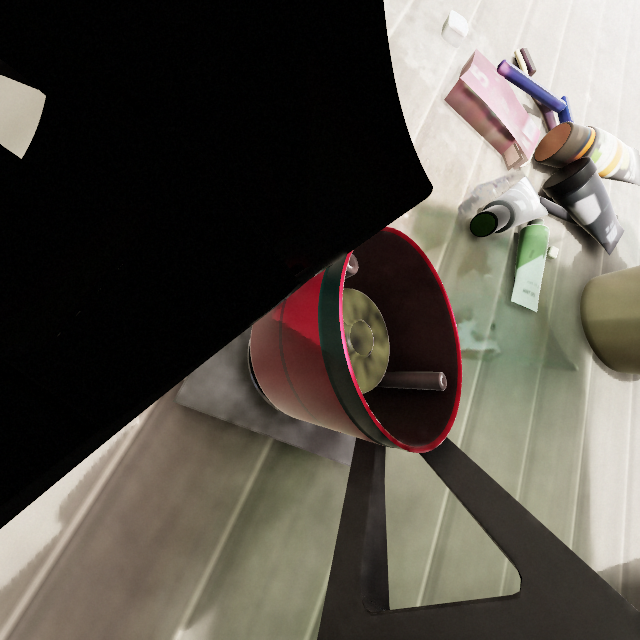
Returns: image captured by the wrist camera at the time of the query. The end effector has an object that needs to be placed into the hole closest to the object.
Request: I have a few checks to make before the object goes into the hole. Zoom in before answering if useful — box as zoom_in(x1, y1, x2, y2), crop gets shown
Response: zoom_in(150, 250, 450, 550)
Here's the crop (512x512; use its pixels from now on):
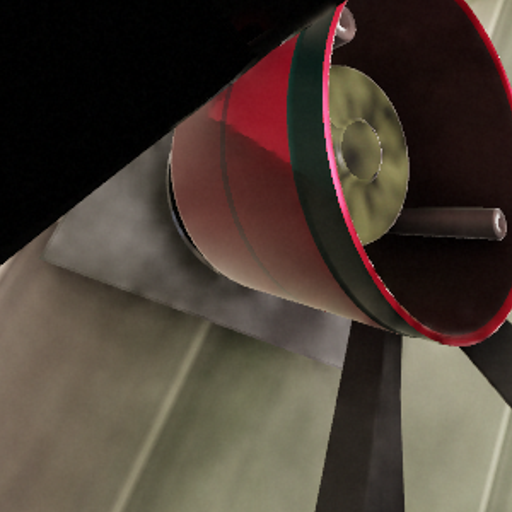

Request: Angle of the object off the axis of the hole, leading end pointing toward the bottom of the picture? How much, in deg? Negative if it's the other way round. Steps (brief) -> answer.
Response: Leading end at (283,162)
50 mm back along its center line: (454,134)
If it were straight, that would be at (365,154)
The difference has a component of 23.9 px toward the top of the picture
At about 6.12 px/mm, that's 23.9 / 6.12 = 3.9 mm
Its rear end leans asin(3.9 / 50) = 4° that way, so its leading end points toward the bottom of the picture
Answer: 4

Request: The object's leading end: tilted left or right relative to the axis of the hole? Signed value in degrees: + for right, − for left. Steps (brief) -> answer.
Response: Leading end at (283,162)
50 mm back along its center line: (454,134)
If it were straight, that would be at (365,154)
The difference has a component of 104.9 px right
At about 5.34 px/mm, that's 104.9 / 5.34 = 19.6 mm
Its rear end leans asin(19.6 / 50) = 23° that way, so its leading end points left
Answer: -23

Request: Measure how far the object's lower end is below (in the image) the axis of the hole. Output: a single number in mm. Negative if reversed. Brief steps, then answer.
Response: Leading end at (283,162), hole at (277,175)
Gap along the axis ≈ 13.8 mm
Pushed straight in, it lands at (272,164)
Its miss has a component of 11.3 px toward the top of the picture
Scale that way ≈ 3.14 px/mm
Offset = 11.3 / 3.14 = 3.6 mm
Answer: -3.6

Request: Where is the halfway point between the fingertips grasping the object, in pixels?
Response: (322,157)

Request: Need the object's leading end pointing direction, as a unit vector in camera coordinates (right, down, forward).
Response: [-0.62, 0.19, 0.76]
